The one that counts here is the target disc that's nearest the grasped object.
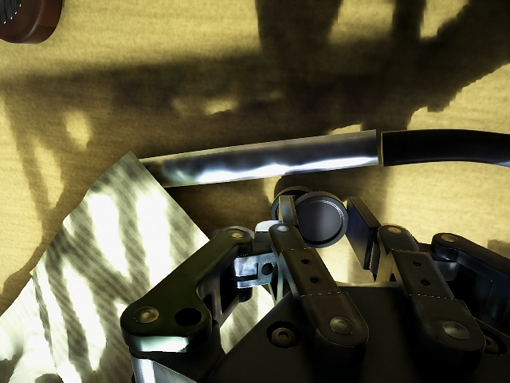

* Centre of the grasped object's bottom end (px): (316, 217)
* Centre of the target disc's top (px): (297, 215)
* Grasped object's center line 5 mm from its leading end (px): (318, 221)
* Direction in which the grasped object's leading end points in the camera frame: [0.02, -0.38, 0.92]
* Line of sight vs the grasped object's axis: 29 degrees
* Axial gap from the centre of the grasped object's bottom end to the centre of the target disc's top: 6 mm
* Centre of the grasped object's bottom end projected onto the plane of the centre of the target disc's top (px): (317, 213)

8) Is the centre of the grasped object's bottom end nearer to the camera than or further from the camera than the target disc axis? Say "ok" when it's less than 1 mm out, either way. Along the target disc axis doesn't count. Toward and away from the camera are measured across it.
Nearer

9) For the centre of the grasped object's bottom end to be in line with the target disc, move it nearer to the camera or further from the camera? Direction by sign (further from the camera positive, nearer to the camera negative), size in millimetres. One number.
5

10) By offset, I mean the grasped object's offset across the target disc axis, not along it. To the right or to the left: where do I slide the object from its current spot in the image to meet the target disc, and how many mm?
To the left, 11 mm

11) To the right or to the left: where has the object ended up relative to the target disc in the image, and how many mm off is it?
To the right, 11 mm

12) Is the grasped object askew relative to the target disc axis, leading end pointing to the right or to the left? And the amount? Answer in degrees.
Left, 14 degrees

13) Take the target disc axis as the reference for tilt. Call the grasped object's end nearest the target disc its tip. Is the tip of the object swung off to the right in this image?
No.
